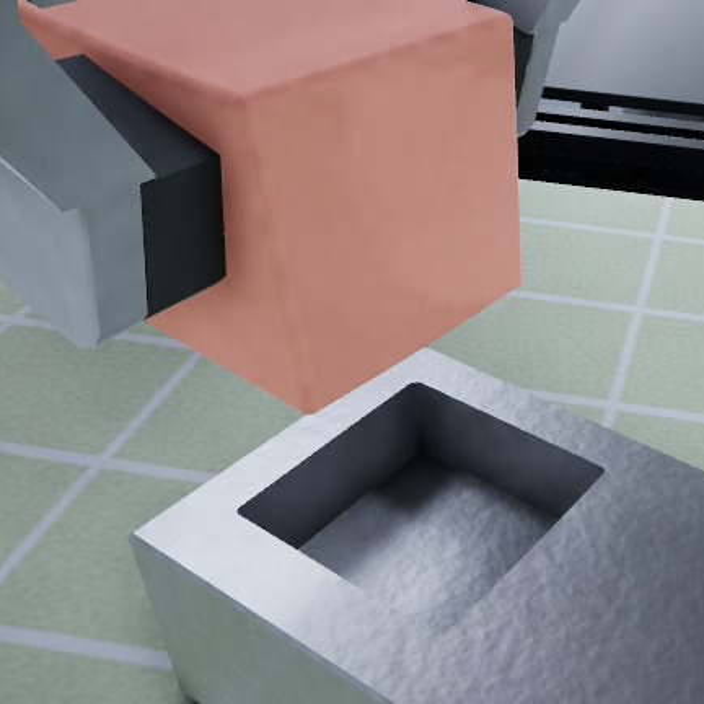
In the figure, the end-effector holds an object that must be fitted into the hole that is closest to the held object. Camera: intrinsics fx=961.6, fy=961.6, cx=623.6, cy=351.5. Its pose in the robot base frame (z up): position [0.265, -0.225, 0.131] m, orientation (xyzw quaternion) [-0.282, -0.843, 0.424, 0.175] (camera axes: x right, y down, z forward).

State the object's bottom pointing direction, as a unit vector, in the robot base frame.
[0.00, -0.02, -1.00]
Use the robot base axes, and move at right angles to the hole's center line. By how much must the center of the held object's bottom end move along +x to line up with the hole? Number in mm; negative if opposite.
-9
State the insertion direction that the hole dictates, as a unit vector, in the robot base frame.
[0.00, 0.00, -1.00]
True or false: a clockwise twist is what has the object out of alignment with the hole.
True
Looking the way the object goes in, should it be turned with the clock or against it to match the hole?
Against it
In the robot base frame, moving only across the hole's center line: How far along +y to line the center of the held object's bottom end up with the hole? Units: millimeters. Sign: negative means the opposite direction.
5
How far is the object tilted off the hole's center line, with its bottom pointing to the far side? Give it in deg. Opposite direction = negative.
1.3
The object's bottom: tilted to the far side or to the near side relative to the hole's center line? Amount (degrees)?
far side, 1.3 deg
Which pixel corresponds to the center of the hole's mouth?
[427, 489]
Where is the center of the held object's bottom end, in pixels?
[319, 290]
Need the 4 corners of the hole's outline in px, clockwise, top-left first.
[231, 511], [414, 379], [607, 469], [444, 638]
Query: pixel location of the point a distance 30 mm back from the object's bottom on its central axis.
[284, 43]
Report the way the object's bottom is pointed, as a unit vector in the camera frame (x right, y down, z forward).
[-0.07, 0.80, 0.60]
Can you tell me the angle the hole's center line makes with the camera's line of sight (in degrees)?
46.6 deg
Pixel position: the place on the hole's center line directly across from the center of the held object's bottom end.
[409, 285]
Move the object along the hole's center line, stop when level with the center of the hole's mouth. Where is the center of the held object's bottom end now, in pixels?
[350, 497]
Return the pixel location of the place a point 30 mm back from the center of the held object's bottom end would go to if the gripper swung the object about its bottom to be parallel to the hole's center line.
[282, 40]
